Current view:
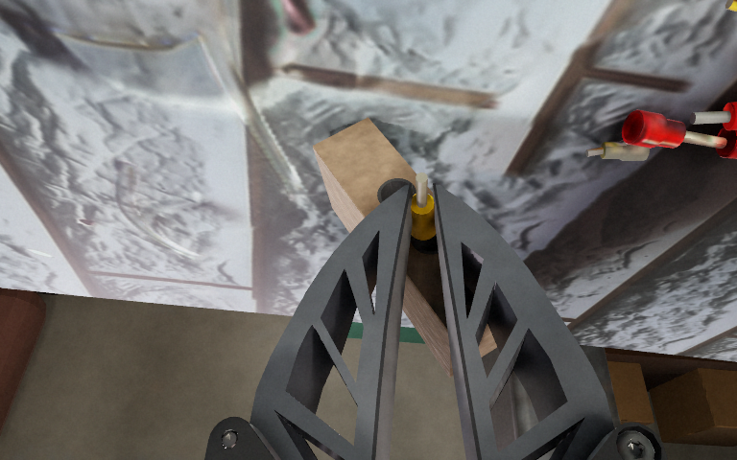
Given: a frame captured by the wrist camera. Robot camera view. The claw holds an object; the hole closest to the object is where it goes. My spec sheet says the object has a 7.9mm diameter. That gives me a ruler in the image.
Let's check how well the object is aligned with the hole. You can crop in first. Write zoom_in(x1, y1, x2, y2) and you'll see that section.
zoom_in(330, 120, 500, 290)
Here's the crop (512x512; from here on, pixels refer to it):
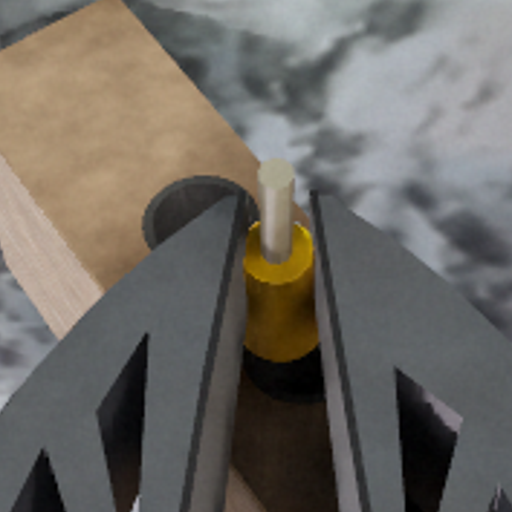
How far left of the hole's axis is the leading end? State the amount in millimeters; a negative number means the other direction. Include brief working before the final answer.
Leading end at [281, 321], hole at [303, 349]
Gap along the axis ≈ 2.3 mm
Pushed straight in, it lands at [281, 335]
Its miss has a component of 21.1 px left
Scale that way ≈ 11.28 px/mm
Offset = 21.1 / 11.28 = 1.9 mm
Answer: 1.9
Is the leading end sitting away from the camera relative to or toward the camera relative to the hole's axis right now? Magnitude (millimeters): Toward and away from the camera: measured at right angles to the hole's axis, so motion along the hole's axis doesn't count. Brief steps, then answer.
Leading end at [281, 321], hole at [303, 349]
Gap along the axis ≈ 2.3 mm
Pushed straight in, it lands at [281, 335]
Its miss has a component of 15.0 px away from the camera
Scale that way ≈ 9.48 px/mm
Offset = 15.0 / 9.48 = 1.6 mm
Answer: away, 1.6 mm
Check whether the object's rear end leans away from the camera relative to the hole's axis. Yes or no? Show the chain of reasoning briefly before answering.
Leading end at [281, 321]
20 mm back along its center line: [274, 218]
If it were straight, that would be at [272, 183]
The difference has a component of 32.9 px toward the camera
At about 10.35 px/mm, that's 32.9 / 10.35 = 3.2 mm
Its rear end leans asin(3.2 / 20) = 9° that way, so its leading end points away from the camera
Answer: no
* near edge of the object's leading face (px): [283, 363]
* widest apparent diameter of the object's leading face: 91 px
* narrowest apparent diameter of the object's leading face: 82 px
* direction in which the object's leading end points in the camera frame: [0.12, 0.39, 0.91]
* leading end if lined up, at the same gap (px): [303, 335]
